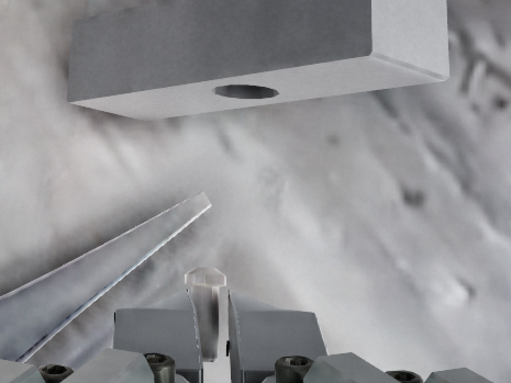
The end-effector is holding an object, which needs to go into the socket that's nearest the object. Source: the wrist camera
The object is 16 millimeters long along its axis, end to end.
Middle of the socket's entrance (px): (245, 92)
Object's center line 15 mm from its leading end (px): (204, 356)
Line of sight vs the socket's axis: 78°
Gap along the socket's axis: 33.1 mm
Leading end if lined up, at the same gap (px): (241, 271)
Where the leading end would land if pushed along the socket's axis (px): (210, 87)
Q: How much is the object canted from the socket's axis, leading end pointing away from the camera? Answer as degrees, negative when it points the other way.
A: -1
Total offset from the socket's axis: 7.1 mm
